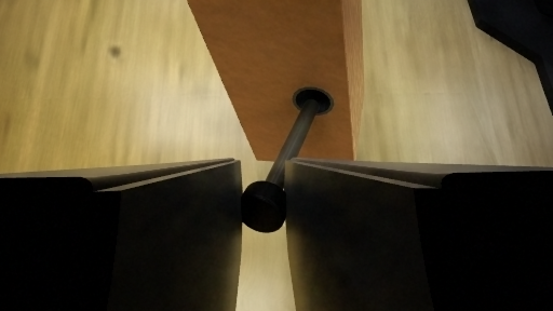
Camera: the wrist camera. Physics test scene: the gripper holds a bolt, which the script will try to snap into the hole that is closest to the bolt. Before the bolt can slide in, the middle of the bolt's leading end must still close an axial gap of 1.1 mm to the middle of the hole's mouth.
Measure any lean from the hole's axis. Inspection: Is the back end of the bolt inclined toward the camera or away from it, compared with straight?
The back end is inclined 20° toward the camera.
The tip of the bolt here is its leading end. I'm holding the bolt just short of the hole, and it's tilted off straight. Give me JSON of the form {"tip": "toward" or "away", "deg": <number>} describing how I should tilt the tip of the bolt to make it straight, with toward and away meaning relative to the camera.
{"tip": "toward", "deg": 20}
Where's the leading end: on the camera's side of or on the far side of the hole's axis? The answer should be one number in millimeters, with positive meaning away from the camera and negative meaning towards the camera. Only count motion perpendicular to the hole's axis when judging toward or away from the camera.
-0.3
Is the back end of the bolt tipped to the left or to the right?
left
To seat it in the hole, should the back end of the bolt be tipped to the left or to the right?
right
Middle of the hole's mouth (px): (312, 101)
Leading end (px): (312, 104)
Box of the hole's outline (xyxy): [295, 89, 330, 113]
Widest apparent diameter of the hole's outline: 35 px
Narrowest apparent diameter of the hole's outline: 23 px
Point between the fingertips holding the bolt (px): (260, 177)
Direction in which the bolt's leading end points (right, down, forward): [0.29, -0.56, 0.77]
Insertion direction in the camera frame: [0.21, -0.82, 0.53]
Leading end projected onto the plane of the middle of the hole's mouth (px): (312, 101)
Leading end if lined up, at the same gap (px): (312, 104)
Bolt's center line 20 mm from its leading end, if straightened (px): (299, 162)
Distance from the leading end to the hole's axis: 0.3 mm
